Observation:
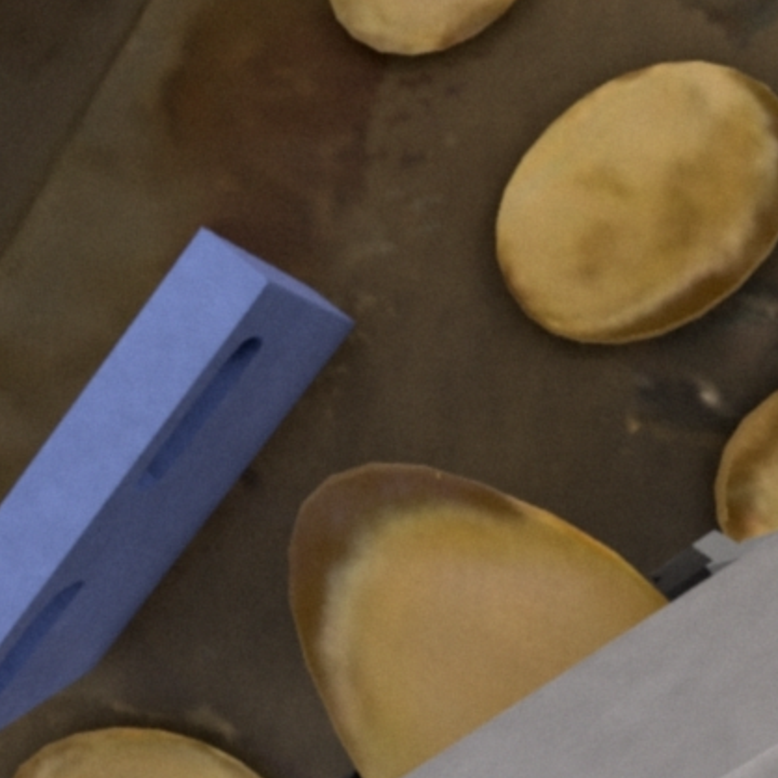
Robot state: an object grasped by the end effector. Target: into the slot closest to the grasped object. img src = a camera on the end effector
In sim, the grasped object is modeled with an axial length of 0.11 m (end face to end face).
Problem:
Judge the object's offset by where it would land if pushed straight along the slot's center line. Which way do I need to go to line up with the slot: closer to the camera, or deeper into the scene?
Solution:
Deeper into the scene.

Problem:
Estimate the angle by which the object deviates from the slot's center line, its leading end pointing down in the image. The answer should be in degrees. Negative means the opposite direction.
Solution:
-8

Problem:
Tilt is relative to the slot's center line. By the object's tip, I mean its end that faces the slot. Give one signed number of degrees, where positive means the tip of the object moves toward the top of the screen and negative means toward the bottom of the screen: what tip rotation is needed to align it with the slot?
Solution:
-8

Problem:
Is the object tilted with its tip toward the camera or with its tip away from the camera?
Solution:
It's tilted 2° with its tip away from the camera.

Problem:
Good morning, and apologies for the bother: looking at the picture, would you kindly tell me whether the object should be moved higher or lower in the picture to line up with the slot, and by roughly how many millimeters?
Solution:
Lower, by 4.4 mm

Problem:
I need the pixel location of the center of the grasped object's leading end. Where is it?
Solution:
(317,489)

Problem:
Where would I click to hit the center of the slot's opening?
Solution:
(198,414)

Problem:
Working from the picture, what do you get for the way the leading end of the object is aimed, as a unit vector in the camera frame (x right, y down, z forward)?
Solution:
[-0.68, -0.70, 0.23]

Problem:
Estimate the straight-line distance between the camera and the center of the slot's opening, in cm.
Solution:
16.0 cm
